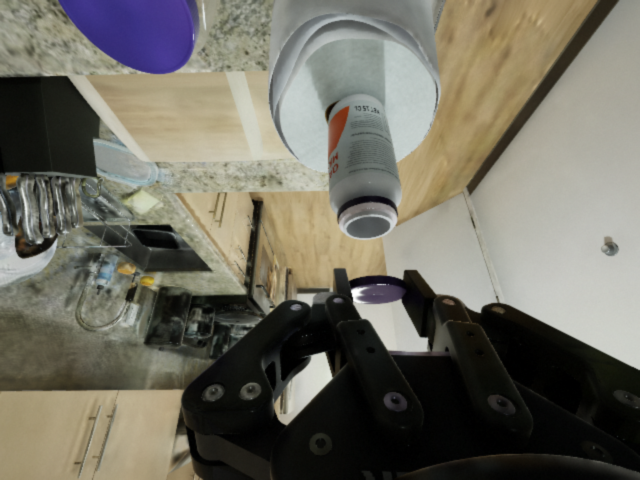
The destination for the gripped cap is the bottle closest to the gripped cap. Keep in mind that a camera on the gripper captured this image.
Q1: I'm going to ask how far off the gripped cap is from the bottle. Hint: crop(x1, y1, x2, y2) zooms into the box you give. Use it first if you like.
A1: crop(320, 210, 440, 330)
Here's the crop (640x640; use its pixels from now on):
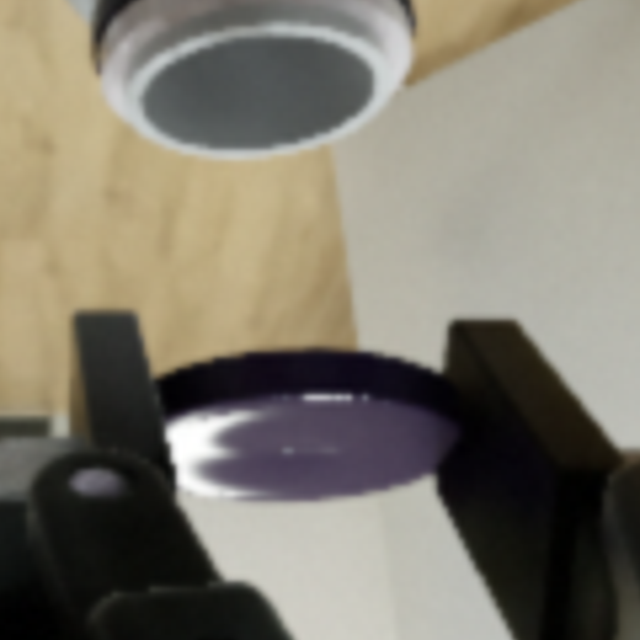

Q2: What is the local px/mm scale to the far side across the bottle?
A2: 4.2

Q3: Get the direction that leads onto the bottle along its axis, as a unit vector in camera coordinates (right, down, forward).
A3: [-0.01, -0.88, 0.48]

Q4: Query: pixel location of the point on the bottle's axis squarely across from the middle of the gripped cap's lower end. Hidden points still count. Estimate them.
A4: (288, 388)

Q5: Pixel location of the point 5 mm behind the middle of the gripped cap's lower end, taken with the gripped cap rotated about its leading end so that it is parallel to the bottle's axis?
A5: (293, 455)

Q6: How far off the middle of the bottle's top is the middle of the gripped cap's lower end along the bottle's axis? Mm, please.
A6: 36.7 mm

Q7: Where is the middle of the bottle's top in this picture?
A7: (257, 98)

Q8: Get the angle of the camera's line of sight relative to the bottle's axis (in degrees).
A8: 59.8

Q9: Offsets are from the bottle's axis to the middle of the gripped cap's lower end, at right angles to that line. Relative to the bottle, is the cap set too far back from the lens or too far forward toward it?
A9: Too far back from the lens, 8.1 mm.

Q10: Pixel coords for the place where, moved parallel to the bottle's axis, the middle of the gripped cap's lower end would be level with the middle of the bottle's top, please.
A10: (259, 130)

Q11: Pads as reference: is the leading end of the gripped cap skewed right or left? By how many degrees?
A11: Unclear from this view: somewhere between 17.0 degrees left and 12.0 degrees right. A closer look or another angle would help.

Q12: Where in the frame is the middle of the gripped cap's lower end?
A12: (289, 412)

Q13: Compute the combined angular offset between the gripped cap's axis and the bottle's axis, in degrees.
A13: 2.2
